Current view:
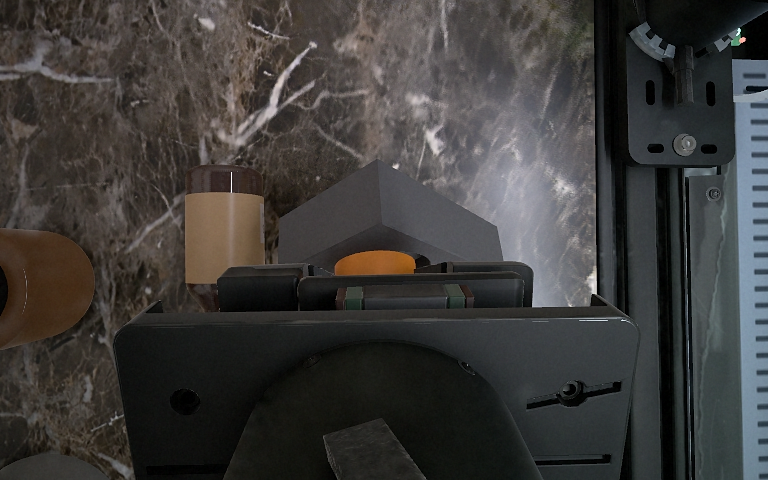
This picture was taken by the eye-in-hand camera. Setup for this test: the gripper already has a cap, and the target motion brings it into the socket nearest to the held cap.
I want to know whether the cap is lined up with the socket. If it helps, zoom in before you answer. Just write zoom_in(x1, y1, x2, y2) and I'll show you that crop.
zoom_in(260, 110, 490, 340)
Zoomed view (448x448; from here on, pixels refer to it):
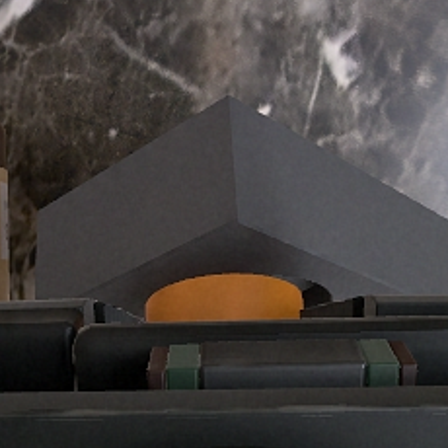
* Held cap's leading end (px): (224,304)
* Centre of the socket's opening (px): (252,307)
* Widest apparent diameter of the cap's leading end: 156 px
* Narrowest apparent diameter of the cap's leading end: 55 px
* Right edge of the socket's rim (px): (332,301)
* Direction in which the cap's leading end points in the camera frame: [-0.07, -0.91, 0.40]
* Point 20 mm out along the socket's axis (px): (258,391)
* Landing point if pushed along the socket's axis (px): (222,282)
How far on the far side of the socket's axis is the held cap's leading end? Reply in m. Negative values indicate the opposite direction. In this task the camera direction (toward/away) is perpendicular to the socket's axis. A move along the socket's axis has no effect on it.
-0.0160
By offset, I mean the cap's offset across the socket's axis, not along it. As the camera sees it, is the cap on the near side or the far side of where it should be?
the near side
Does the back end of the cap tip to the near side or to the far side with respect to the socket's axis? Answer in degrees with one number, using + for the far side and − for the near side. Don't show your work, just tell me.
1
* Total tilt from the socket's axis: 1 deg
